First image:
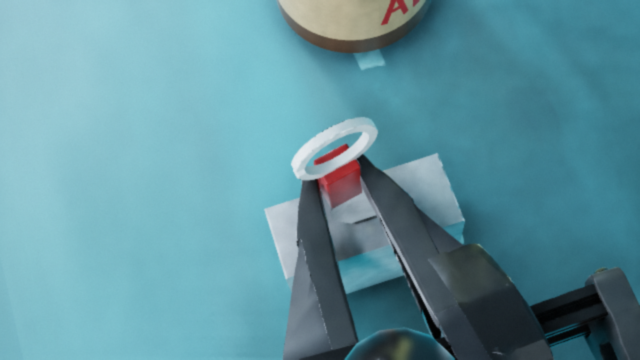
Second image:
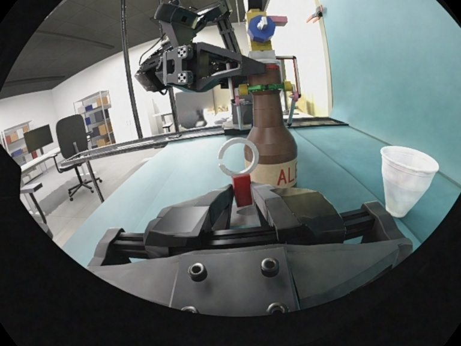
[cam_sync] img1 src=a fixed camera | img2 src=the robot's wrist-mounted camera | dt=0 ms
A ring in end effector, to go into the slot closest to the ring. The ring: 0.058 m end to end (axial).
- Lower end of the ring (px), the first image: [341, 189]
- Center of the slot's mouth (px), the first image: [367, 204]
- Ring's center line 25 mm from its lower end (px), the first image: [337, 166]
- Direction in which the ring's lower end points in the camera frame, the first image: [0.07, 0.33, 0.94]
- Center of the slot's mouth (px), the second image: [253, 210]
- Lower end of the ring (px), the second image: [243, 203]
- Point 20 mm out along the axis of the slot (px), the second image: [252, 189]
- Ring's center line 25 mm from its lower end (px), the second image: [240, 177]
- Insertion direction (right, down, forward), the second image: [0.12, 0.91, 0.40]
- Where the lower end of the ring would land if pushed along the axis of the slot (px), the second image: [244, 206]
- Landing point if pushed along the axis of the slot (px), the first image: [341, 191]

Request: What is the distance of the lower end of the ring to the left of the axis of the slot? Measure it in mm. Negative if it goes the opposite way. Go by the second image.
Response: 7.8

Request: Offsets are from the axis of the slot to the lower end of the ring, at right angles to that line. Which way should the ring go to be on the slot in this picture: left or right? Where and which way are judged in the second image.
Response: right

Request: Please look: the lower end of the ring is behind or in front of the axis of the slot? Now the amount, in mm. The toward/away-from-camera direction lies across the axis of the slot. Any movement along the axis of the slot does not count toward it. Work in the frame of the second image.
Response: 8.2 mm behind

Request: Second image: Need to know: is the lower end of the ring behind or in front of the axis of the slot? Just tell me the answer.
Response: Behind

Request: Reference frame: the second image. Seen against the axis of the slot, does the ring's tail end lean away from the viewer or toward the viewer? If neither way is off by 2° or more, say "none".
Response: none

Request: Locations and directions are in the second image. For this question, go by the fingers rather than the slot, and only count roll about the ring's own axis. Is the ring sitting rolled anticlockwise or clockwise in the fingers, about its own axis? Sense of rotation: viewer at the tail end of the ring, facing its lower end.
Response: Anticlockwise

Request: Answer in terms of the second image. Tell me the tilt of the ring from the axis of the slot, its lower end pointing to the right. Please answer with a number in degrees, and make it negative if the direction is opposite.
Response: 0.4

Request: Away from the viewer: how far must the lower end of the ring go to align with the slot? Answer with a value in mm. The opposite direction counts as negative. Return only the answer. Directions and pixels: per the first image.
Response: -6.3
